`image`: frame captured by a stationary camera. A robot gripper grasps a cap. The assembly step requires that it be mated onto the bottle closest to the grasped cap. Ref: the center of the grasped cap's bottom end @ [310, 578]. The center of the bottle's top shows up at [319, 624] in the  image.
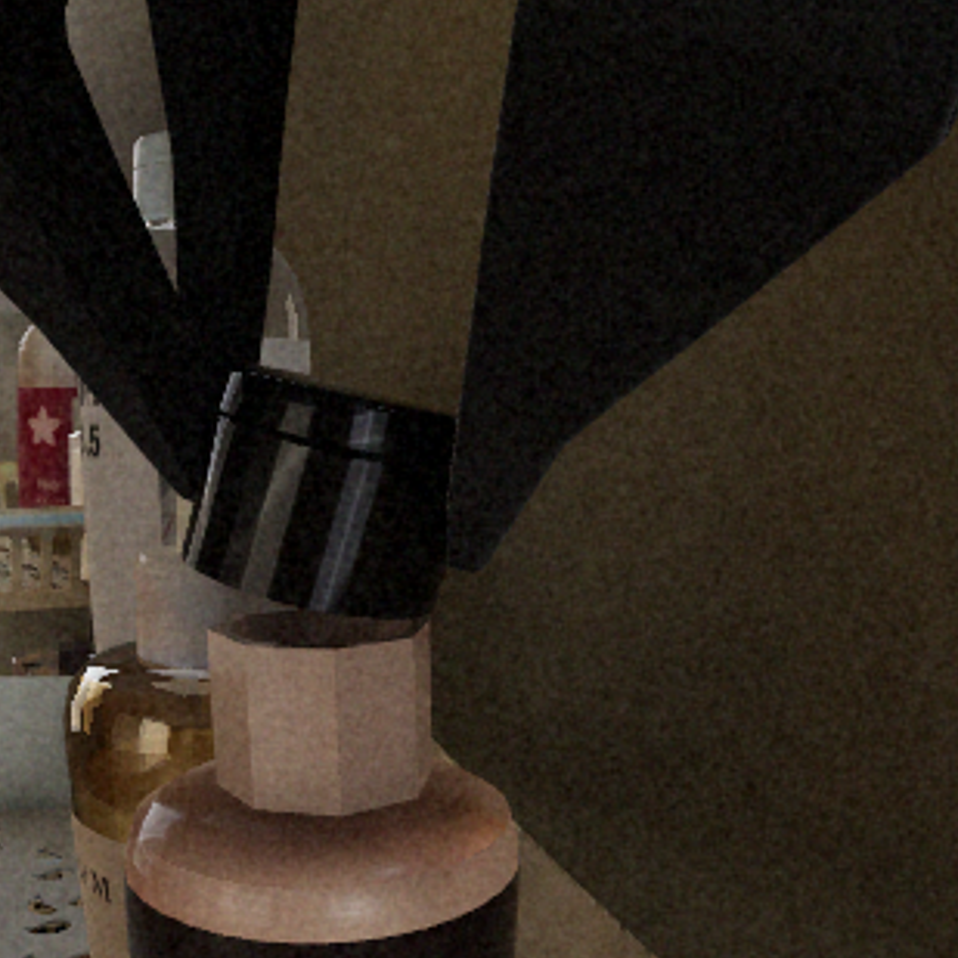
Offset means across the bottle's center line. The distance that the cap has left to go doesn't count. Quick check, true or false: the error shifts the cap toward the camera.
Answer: False
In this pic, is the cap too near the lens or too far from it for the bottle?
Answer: Too far
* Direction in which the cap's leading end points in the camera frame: [-0.22, 0.98, -0.01]
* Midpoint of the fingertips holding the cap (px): [344, 491]
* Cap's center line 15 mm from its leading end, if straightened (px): [308, 428]
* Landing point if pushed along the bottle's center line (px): [311, 615]
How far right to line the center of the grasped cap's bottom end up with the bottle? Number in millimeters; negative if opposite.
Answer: 0.8
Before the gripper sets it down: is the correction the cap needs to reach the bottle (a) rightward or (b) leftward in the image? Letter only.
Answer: a
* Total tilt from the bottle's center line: 13°
